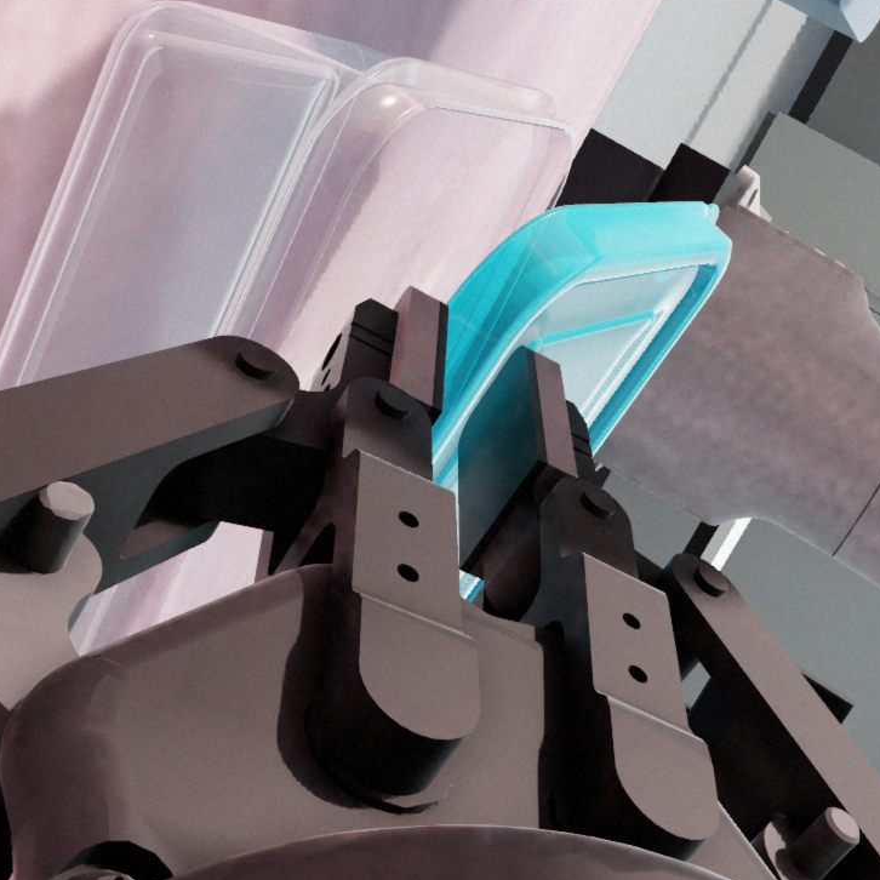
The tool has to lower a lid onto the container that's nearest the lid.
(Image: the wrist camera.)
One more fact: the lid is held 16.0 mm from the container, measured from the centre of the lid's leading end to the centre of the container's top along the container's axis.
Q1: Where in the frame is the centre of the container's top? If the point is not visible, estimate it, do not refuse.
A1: (366, 417)

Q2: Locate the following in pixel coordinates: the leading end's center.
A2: (453, 478)

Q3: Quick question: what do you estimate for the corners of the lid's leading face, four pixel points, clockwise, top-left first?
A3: (507, 206), (730, 200), (423, 630), (126, 808)

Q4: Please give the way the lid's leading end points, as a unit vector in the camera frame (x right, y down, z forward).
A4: [-0.74, -0.64, 0.23]

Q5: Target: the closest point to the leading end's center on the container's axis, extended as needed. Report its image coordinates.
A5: (431, 459)

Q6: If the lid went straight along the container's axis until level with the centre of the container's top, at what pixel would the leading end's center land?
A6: (393, 439)

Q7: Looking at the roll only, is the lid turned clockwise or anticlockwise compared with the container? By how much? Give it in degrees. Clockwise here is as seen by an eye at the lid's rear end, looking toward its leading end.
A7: 4° anticlockwise

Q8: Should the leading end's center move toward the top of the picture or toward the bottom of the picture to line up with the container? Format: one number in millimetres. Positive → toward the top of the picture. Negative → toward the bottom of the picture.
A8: 0.9

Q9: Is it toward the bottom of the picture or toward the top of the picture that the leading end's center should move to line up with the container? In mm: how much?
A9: 0.9 mm up

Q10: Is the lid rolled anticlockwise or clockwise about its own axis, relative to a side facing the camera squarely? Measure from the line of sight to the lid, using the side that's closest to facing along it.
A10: Anticlockwise

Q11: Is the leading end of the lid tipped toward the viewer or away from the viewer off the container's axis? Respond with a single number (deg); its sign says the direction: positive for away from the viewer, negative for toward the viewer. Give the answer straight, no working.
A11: 1

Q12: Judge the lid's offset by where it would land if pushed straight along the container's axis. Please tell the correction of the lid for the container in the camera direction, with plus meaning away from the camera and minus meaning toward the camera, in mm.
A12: -23.0 mm

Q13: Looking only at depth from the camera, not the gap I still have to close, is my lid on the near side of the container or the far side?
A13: It's on the far side.

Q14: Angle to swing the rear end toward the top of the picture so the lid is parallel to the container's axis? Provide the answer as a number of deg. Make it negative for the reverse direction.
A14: 9

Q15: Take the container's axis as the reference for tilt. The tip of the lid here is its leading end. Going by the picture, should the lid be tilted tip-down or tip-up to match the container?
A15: tip-down

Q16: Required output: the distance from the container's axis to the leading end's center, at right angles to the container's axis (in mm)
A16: 23.0
